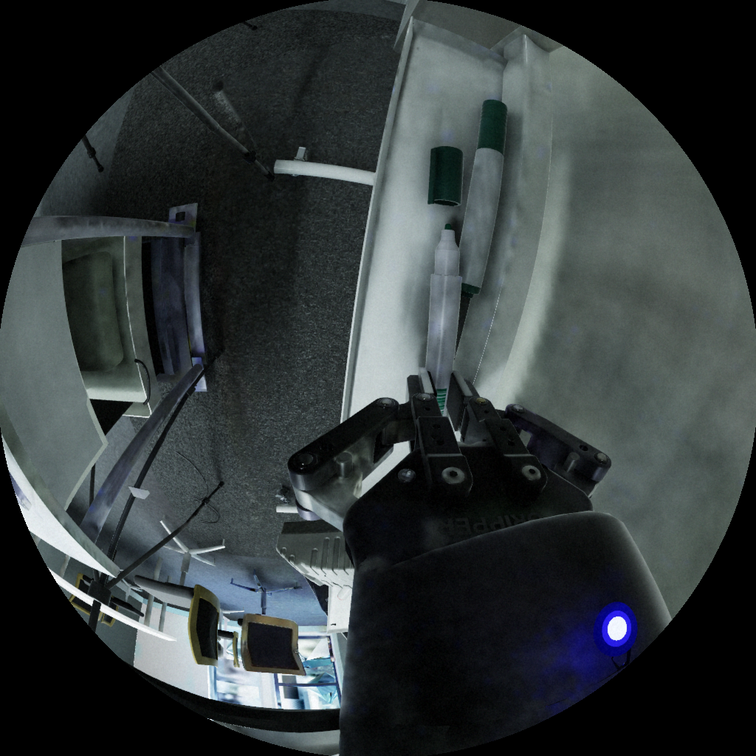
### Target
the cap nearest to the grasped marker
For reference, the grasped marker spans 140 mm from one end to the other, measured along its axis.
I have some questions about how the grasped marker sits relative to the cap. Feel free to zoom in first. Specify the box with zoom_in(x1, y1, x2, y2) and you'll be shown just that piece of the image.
zoom_in(390, 150, 510, 270)
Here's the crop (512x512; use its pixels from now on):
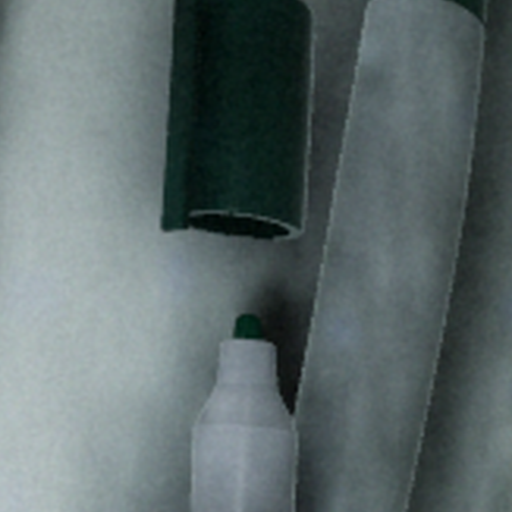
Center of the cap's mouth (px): (237, 225)
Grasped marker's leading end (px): (248, 314)
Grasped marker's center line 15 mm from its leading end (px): (245, 422)
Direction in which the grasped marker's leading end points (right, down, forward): [0.01, -0.92, -0.39]
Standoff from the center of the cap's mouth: 0.0122 m
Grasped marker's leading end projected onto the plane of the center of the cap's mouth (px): (255, 227)

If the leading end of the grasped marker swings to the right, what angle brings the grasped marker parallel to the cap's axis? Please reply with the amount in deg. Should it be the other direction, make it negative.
+3

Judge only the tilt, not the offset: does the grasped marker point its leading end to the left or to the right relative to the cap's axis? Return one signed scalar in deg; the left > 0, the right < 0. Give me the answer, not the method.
+3

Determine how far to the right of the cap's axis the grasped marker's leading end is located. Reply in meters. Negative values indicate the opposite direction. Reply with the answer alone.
+0.0024

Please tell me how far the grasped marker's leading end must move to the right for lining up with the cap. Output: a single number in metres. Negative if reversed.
-0.0024

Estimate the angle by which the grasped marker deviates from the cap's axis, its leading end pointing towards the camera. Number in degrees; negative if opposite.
-4
